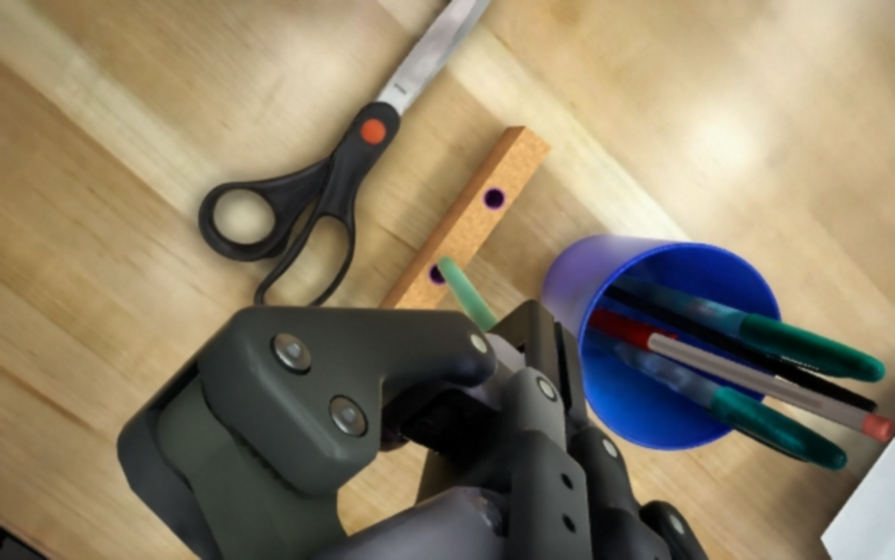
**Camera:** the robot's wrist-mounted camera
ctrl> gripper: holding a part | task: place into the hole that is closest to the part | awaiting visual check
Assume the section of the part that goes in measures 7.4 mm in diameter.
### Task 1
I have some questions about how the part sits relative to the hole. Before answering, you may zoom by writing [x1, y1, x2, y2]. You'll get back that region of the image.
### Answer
[390, 200, 530, 340]
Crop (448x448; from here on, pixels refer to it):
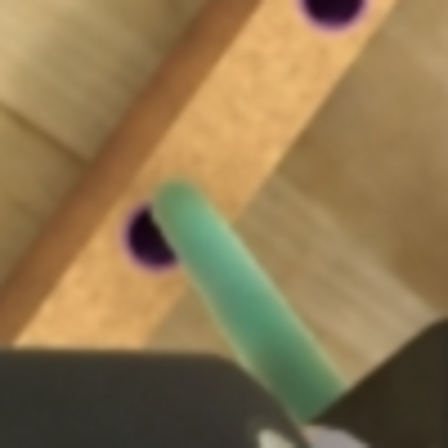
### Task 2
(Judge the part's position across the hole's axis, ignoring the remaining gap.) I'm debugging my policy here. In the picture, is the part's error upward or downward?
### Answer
Upward
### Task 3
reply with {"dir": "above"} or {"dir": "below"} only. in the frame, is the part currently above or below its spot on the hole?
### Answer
{"dir": "above"}
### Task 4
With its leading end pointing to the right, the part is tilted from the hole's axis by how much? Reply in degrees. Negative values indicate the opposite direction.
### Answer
0
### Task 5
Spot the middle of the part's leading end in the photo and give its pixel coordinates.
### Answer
(176, 203)
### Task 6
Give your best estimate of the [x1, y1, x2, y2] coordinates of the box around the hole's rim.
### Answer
[129, 206, 188, 265]
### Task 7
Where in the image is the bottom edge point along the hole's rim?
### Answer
(158, 265)
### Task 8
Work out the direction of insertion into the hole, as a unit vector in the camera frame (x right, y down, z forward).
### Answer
[-0.12, -0.19, 0.97]
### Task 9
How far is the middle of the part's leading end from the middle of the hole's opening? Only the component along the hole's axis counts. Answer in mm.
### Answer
Unclear when looking along the axis: about 0 to 12 mm. A look from the side would settle it.
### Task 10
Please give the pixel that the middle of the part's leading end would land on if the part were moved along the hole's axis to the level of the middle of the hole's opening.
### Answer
(174, 200)
